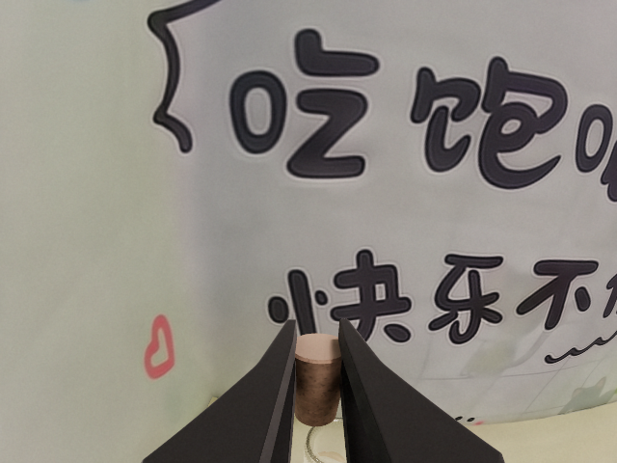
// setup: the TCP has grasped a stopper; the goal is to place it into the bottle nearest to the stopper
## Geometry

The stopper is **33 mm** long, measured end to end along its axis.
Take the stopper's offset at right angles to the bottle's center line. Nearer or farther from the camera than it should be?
farther
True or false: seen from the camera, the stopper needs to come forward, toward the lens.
True
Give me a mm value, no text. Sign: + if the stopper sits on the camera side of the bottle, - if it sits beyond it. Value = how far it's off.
-3
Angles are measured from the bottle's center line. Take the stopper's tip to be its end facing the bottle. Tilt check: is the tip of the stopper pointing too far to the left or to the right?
right
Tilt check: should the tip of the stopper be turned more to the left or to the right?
left
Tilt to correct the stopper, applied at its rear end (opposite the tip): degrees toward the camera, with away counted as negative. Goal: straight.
22°
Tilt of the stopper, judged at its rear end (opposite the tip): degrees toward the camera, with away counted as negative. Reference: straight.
-22°
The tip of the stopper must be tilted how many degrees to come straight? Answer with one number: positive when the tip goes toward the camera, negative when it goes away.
-22°
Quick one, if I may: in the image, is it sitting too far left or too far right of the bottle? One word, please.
left
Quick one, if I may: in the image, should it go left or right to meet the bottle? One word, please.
right
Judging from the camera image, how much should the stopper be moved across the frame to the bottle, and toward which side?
11 mm toward the right
